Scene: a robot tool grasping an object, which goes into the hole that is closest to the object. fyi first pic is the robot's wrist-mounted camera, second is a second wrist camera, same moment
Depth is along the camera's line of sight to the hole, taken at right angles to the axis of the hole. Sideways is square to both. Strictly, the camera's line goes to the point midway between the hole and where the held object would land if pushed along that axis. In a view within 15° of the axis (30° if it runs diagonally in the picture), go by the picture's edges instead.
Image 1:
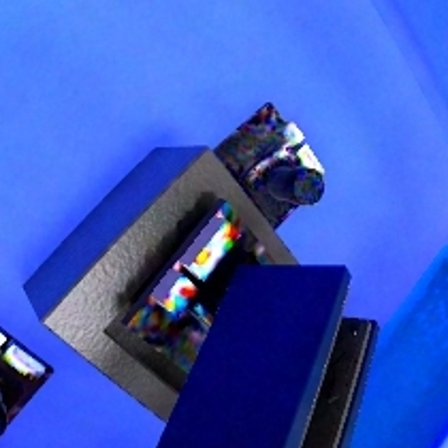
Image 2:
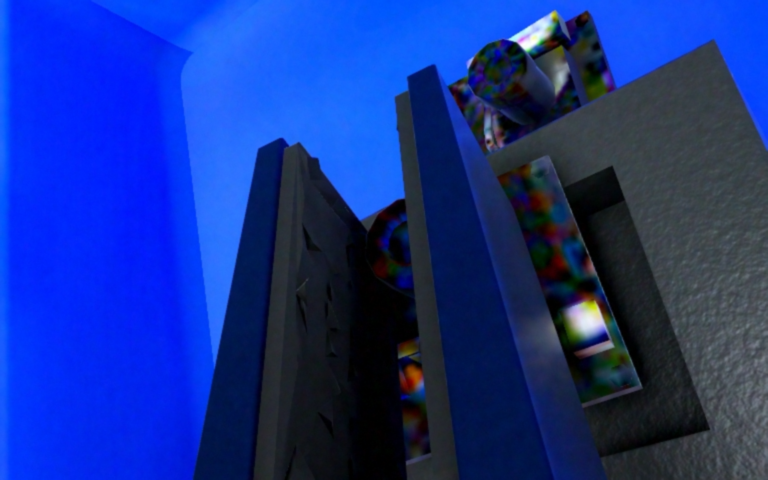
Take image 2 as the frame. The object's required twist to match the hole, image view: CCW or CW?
CW
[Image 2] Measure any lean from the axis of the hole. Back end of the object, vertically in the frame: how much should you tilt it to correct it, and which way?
9°, down
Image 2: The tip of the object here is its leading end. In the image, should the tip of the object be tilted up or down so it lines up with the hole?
up
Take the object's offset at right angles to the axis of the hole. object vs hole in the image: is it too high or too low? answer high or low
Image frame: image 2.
high
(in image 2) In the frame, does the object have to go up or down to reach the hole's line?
It has to go down in the frame.
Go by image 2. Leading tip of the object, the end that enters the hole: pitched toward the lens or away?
Away
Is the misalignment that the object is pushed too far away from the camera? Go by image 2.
Yes
